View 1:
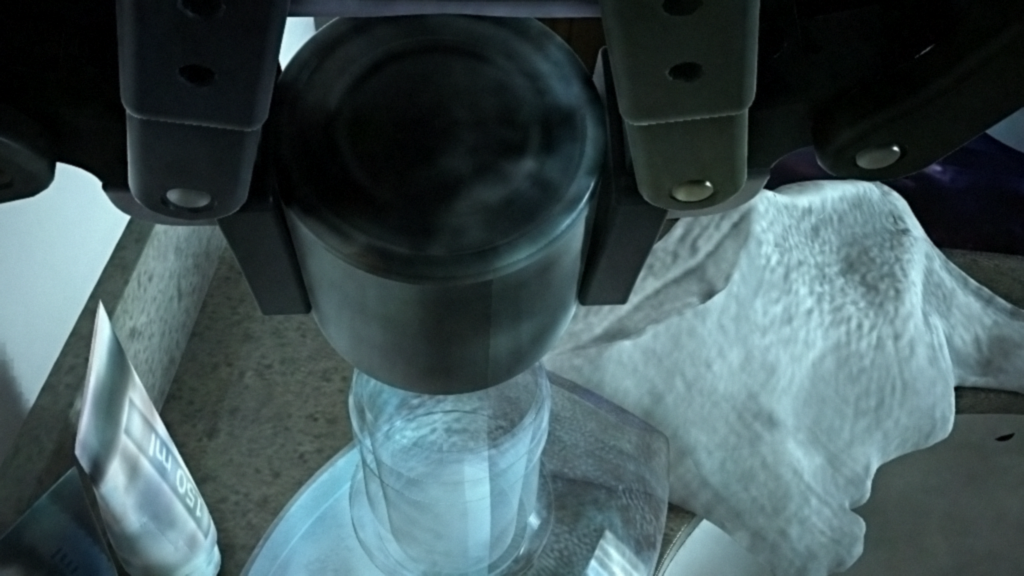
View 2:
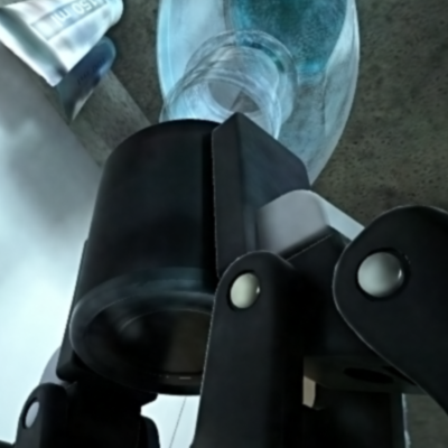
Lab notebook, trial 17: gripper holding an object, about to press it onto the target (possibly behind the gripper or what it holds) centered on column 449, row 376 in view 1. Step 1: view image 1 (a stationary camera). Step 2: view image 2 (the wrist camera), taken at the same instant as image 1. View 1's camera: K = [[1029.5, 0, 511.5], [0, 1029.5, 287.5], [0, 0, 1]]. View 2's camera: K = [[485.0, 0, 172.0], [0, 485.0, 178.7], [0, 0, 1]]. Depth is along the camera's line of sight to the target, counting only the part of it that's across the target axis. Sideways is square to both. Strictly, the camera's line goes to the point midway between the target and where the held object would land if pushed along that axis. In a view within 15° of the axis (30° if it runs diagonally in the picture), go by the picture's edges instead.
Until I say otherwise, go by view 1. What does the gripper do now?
Swing the object's tail end 18 deg to the far side, pivoting on its leading end. Then push it straight on.
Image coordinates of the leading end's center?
(444, 266)
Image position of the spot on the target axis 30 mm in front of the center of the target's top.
(447, 263)
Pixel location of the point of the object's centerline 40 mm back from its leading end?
(439, 129)
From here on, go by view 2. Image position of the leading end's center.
(187, 188)
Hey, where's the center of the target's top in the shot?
(213, 135)
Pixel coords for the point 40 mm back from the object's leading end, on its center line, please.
(179, 338)
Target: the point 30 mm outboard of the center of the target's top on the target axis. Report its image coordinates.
(187, 184)
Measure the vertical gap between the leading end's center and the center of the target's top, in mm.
30.0 mm
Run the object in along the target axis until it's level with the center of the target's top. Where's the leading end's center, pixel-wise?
(214, 137)
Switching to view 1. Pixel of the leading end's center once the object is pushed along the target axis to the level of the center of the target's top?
(446, 380)
